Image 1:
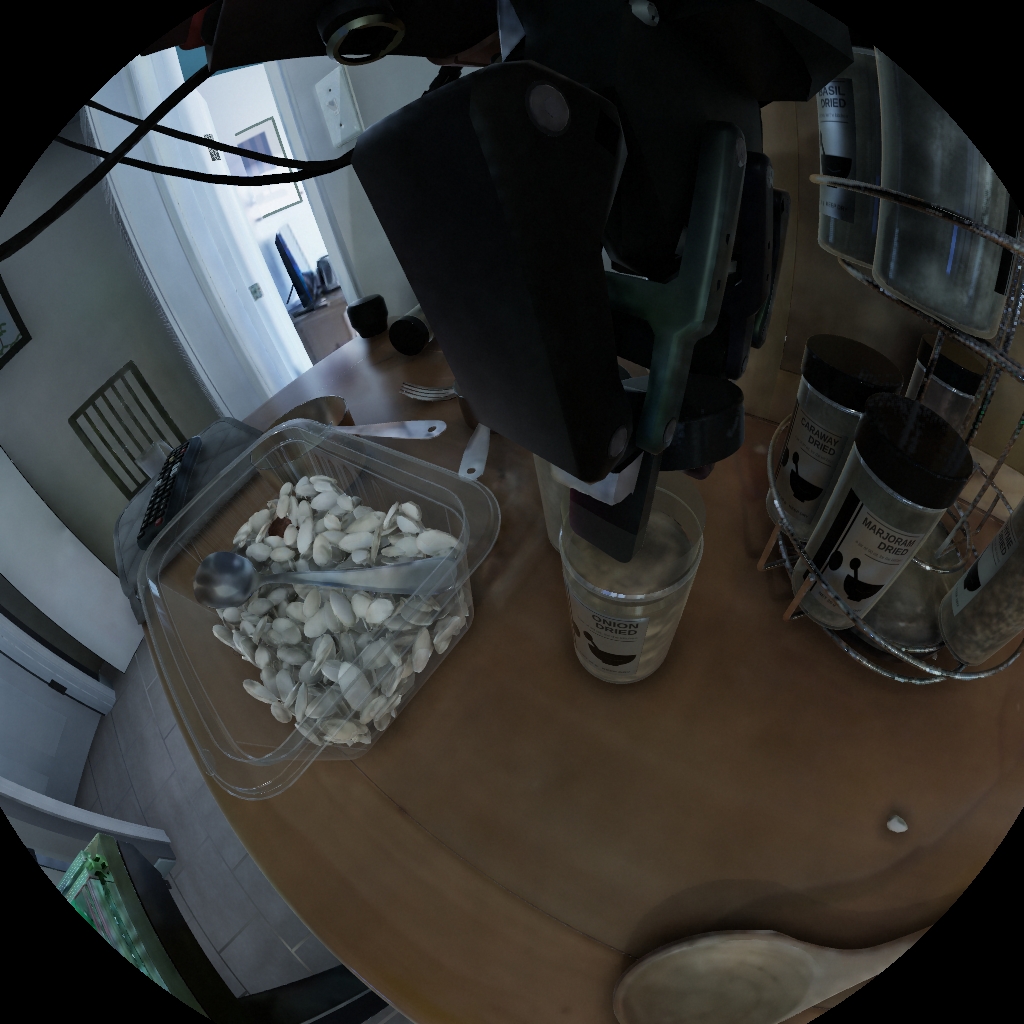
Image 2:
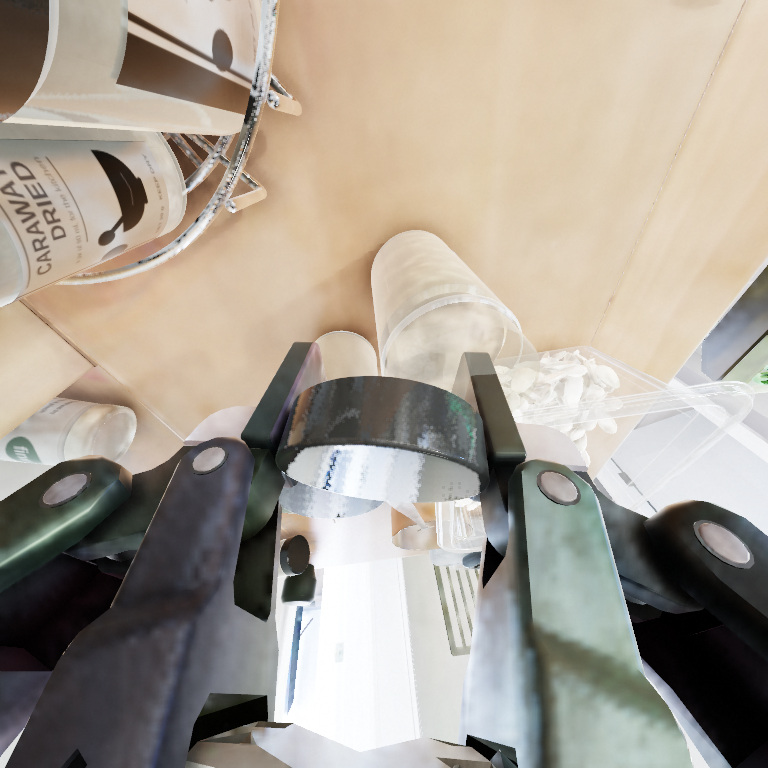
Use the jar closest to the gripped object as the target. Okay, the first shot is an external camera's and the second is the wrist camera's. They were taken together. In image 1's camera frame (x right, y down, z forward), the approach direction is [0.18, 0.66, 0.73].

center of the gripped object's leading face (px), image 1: (666, 435)
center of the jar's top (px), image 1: (633, 506)
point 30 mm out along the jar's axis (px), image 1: (636, 411)
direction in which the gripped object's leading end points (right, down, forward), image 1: [0.23, 0.84, 0.49]
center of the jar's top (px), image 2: (463, 392)
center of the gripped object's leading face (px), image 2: (385, 429)
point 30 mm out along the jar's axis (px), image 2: (512, 507)
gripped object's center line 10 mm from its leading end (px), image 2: (381, 470)
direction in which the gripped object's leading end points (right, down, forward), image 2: [0.10, -0.83, 0.56]
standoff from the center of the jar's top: 0.009 m
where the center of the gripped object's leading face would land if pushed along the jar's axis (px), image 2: (383, 402)
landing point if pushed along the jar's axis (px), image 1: (664, 458)
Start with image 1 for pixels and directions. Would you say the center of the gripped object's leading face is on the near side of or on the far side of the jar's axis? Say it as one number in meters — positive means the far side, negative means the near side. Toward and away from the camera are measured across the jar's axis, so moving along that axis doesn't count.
0.020
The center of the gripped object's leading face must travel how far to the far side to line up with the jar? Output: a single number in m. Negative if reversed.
-0.020
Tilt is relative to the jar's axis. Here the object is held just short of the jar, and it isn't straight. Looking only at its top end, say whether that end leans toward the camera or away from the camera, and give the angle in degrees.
Away from the camera, 15°
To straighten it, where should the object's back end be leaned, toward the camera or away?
It should be leaned toward the camera.
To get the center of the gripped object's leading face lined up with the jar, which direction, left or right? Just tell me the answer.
left
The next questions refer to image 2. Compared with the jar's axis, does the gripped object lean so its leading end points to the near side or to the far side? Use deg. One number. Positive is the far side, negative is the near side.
-11
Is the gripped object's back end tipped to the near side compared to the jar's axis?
no
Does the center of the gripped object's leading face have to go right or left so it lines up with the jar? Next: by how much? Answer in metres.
right, 0.021 m
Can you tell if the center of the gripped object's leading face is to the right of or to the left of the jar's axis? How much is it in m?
left, 0.021 m
